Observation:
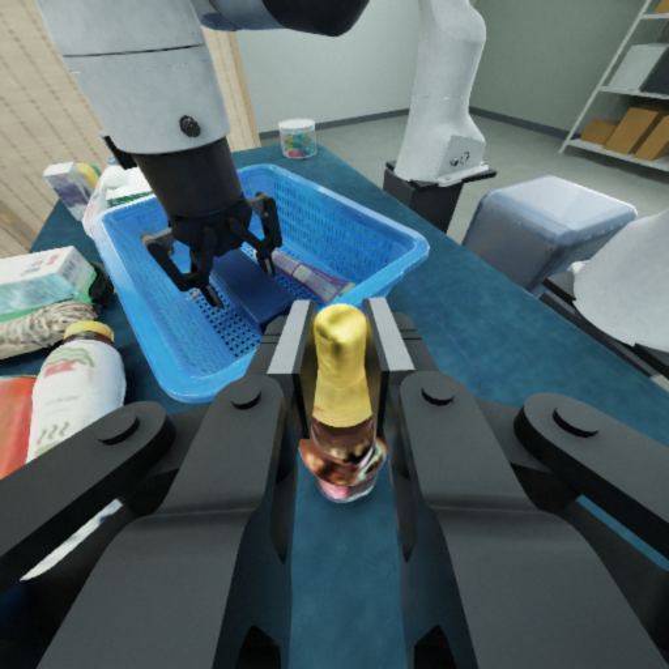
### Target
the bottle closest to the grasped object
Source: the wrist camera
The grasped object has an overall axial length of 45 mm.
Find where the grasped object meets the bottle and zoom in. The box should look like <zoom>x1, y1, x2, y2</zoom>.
<zoom>200, 280, 430, 510</zoom>
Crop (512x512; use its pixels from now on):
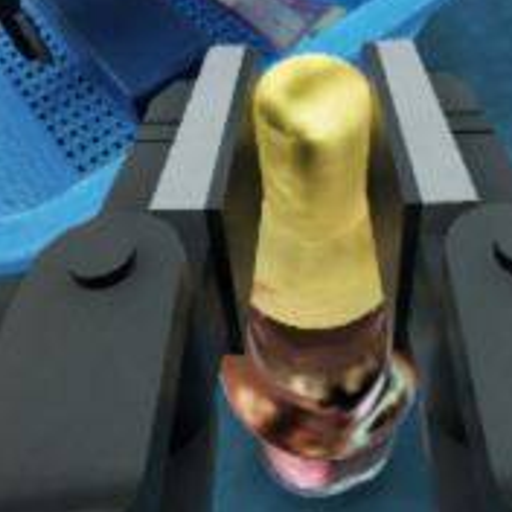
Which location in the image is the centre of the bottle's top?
[316, 287]
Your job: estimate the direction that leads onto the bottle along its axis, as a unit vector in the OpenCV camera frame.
[0.04, 0.61, 0.79]
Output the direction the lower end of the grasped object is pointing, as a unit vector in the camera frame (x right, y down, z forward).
[0.03, 0.60, 0.80]
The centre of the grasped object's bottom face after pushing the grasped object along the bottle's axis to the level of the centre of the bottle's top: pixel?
[315, 264]
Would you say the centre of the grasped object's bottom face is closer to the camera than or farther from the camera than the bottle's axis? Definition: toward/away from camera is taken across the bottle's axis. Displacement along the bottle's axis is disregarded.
Farther
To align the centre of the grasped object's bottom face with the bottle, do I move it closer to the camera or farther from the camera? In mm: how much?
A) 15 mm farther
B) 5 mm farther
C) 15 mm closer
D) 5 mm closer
D
